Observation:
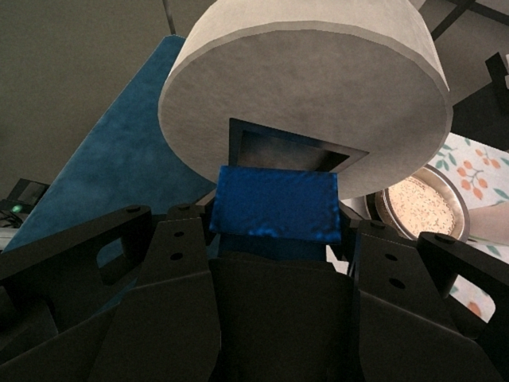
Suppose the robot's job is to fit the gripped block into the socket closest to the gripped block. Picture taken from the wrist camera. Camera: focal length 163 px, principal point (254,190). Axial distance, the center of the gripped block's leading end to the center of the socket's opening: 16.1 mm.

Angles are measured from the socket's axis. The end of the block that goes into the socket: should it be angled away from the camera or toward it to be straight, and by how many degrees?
Away from the camera, 2°

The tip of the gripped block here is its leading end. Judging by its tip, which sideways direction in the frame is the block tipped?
Left

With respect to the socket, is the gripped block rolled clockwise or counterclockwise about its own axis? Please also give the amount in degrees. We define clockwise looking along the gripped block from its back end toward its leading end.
Counterclockwise, 12°

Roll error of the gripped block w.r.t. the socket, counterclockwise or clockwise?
Counterclockwise

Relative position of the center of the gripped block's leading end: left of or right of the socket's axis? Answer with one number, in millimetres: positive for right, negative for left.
-2.8

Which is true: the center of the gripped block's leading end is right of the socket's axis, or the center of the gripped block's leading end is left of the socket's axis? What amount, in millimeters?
Left, 2.8 mm

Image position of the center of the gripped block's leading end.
(273,188)

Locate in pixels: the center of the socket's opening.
(280,168)

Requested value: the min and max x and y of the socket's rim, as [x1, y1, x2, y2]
[235, 129, 351, 190]

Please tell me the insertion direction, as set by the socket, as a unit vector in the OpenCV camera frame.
[0.16, -0.93, 0.34]

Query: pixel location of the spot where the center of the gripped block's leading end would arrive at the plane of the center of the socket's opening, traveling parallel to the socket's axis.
(276,169)
